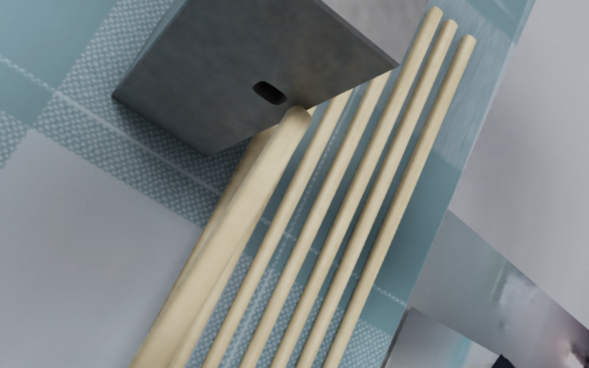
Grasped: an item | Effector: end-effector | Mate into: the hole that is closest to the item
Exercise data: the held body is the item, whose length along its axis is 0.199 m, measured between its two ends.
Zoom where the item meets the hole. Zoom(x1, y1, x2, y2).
zoom(220, 50, 410, 240)
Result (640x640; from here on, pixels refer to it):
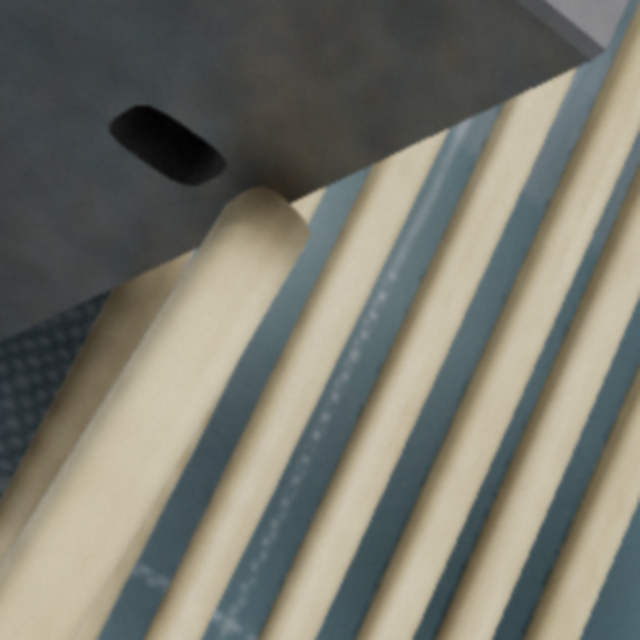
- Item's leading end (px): x=270, y=217
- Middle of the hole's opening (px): x=167, y=146
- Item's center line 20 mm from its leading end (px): x=148, y=418
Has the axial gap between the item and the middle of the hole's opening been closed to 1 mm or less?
Yes
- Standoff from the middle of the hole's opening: 1 mm
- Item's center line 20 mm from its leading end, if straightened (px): x=149, y=458
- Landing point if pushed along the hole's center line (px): x=275, y=206
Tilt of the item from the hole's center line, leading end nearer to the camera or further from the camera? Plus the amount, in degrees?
14.8 degrees further
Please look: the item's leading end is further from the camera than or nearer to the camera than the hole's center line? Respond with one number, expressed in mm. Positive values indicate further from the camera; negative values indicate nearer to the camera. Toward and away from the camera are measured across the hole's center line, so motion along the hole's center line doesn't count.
0
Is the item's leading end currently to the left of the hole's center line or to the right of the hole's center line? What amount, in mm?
9 mm right
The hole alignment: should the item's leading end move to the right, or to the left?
Left
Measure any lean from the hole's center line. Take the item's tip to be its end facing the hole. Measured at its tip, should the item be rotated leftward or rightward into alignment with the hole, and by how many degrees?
Leftward, 3.9°
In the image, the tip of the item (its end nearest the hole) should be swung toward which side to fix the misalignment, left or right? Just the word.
left
